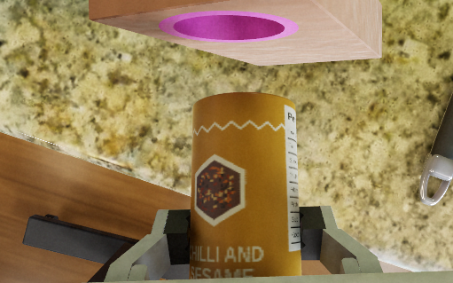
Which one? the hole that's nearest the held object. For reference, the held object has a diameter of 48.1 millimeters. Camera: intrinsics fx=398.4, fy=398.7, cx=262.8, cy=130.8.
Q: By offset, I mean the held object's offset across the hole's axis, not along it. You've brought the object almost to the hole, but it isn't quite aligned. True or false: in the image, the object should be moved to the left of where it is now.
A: True

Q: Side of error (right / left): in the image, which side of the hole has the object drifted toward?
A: Right

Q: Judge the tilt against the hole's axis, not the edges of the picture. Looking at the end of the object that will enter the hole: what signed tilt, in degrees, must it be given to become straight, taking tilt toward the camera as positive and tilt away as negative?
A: 15°
